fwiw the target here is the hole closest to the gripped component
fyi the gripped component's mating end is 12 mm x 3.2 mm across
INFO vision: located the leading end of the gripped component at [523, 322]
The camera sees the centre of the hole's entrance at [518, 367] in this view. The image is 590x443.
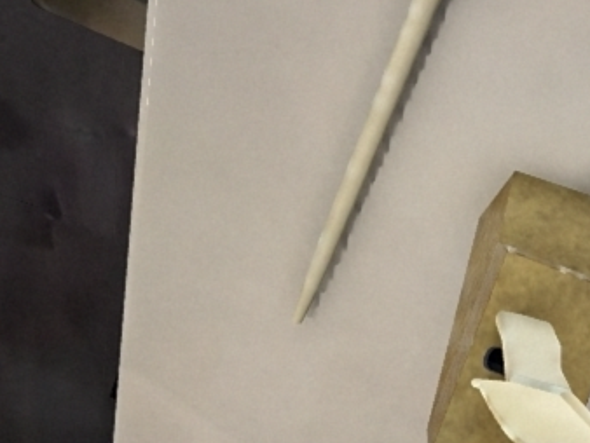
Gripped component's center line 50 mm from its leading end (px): [545, 362]
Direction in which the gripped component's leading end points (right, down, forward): [-0.12, -0.17, 0.98]
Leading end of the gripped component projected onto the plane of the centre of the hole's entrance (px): [522, 321]
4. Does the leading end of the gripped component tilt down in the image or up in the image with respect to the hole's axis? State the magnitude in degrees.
Up, 1°
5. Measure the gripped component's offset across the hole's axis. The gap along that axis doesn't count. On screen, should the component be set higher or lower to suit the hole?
lower
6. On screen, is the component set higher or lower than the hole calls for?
higher
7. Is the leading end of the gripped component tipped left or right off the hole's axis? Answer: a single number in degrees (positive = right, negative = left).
+1
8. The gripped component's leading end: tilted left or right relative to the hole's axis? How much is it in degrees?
Right, 1°
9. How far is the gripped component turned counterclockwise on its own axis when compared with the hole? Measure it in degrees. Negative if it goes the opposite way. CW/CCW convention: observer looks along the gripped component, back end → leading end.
+6
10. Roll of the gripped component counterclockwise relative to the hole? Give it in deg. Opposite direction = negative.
+6
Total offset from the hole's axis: 9.9 mm
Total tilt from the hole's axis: 1°
